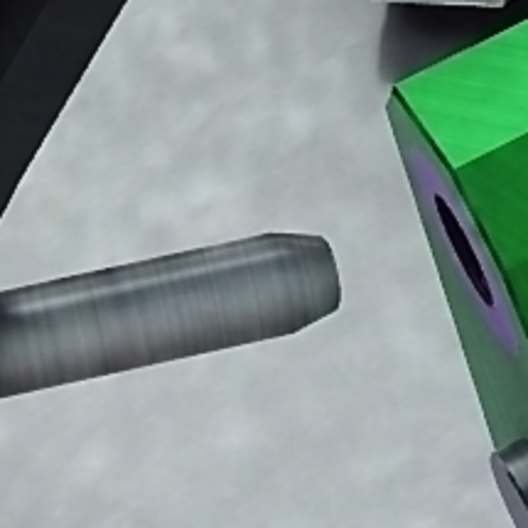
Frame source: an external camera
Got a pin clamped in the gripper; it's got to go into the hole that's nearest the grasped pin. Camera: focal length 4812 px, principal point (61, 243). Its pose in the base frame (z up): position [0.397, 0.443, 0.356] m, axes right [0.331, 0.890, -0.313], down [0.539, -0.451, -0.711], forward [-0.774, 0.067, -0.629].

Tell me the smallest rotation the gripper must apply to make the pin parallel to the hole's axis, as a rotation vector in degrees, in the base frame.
[15, 0, 6]

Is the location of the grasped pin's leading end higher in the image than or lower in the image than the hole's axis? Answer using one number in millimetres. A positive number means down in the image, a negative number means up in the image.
-3

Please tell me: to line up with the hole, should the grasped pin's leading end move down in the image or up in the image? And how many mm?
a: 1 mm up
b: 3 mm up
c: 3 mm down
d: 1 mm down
c

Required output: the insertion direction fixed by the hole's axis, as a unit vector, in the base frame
[0.00, 1.00, 0.01]

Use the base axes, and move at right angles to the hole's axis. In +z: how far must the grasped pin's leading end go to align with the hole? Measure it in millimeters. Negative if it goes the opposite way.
-3

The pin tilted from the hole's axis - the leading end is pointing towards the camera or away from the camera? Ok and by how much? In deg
away, 6°

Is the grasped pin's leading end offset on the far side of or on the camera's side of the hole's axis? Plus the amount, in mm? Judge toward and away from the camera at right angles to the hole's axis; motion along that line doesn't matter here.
camera's side, 1 mm

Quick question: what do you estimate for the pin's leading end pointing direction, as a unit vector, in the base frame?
[0.10, 0.97, -0.24]

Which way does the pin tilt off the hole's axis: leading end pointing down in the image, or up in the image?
down

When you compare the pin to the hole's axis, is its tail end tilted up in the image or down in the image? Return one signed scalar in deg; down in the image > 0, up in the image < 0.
-15

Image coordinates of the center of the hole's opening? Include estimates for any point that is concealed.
(465, 250)

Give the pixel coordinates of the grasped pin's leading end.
(331, 272)

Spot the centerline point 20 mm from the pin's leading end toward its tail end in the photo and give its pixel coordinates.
(78, 327)

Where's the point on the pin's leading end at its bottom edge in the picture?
(340, 314)

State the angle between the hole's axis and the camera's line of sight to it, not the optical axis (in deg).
82°

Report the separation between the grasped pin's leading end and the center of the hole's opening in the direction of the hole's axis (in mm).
10 mm

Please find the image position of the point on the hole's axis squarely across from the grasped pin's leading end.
(349, 310)

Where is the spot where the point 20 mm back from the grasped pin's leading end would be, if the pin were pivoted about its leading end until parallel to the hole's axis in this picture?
(99, 392)

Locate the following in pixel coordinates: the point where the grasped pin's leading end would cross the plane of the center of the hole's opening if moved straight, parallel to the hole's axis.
(448, 211)
